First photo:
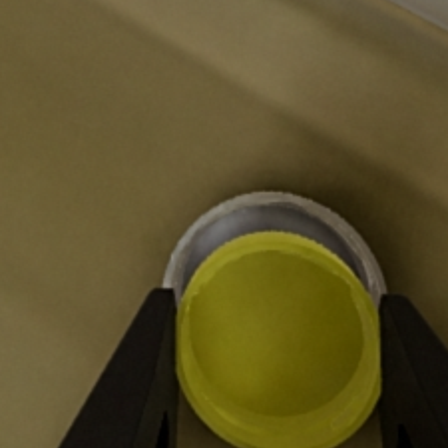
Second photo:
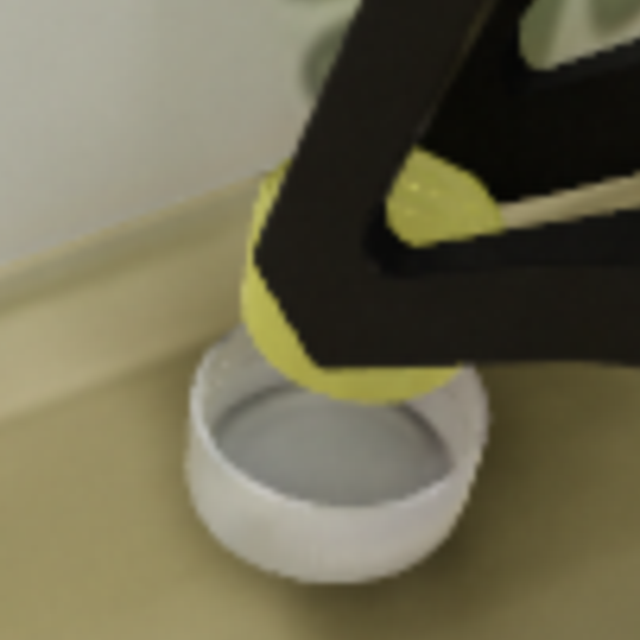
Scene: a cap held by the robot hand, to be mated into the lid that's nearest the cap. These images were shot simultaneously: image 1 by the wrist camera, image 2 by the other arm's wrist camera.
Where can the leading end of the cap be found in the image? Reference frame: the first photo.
x=274, y=324
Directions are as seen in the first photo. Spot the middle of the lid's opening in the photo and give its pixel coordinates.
x=272, y=307
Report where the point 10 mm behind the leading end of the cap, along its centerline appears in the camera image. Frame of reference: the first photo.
x=276, y=347
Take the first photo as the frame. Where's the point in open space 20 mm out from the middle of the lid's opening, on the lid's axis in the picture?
x=277, y=338
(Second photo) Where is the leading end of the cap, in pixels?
x=358, y=318
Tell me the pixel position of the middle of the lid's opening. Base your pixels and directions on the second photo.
x=340, y=402
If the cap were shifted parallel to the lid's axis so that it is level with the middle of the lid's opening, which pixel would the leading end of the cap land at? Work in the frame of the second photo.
x=341, y=403
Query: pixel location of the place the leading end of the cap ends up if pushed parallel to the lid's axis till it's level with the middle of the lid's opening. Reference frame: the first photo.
x=271, y=308
